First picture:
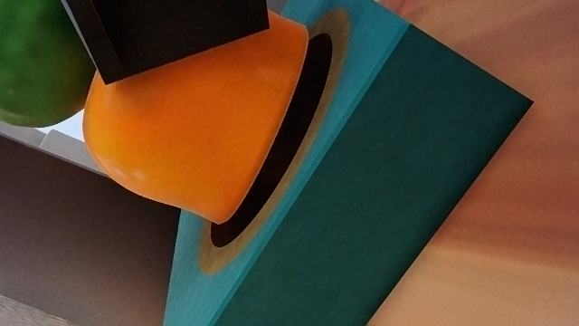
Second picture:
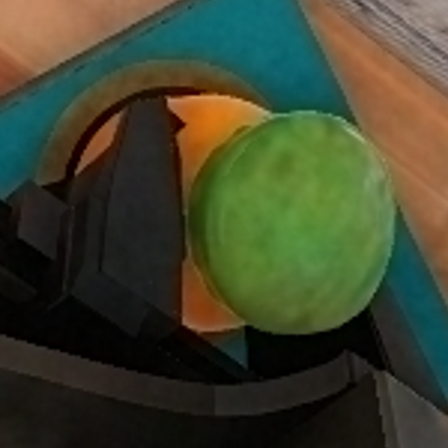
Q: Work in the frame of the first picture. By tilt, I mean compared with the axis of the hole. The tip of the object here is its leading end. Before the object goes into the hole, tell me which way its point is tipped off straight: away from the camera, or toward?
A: Toward
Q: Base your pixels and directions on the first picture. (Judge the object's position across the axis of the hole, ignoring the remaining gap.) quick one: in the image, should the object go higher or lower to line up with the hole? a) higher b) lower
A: b
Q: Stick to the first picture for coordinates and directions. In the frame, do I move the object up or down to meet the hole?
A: down
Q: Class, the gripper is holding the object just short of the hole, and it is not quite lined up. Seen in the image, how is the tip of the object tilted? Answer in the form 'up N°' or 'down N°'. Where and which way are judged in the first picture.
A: up 4°
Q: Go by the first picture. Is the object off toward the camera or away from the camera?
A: toward the camera
